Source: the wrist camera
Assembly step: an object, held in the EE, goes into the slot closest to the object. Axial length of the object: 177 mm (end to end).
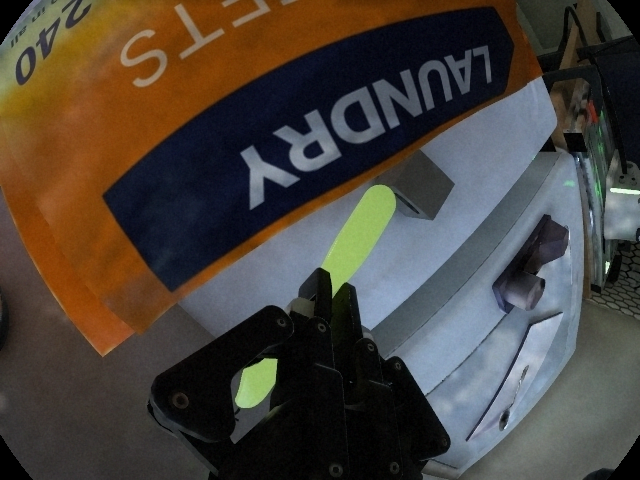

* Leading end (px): (389, 188)
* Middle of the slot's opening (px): (407, 203)
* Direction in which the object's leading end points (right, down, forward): [0.56, -0.83, 0.02]
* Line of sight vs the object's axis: 71°
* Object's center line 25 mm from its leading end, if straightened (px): (366, 221)
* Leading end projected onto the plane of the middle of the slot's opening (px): (391, 185)

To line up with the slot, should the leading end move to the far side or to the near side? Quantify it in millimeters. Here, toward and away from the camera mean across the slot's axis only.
Can't tell exactly from this view: probably between 6.0 mm to the far side and 17.0 mm to the far side. A closer look or another angle would help.

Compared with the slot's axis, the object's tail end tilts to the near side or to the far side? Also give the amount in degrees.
3° to the near side

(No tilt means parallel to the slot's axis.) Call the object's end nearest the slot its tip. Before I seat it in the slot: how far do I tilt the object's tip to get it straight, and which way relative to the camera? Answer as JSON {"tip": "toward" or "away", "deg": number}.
{"tip": "toward", "deg": 3}
